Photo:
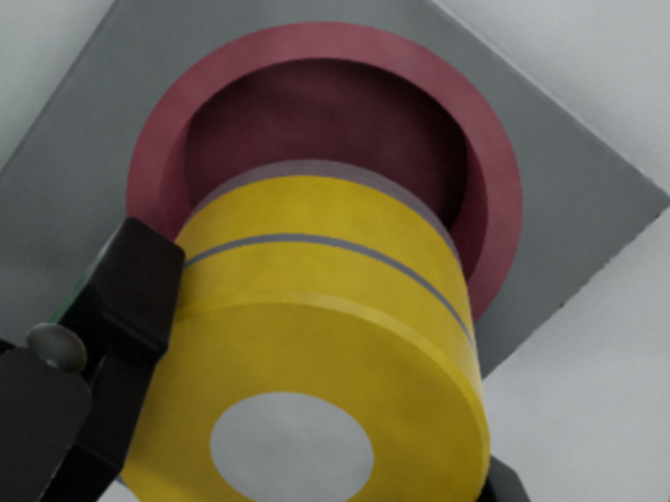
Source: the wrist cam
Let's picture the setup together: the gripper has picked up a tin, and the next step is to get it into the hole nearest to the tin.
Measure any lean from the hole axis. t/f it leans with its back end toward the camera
false
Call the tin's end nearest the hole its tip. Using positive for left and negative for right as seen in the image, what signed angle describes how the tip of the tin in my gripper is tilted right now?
-3°
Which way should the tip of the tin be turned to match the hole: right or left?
Left
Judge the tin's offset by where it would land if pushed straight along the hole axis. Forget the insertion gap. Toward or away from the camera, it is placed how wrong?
Too far away from the camera
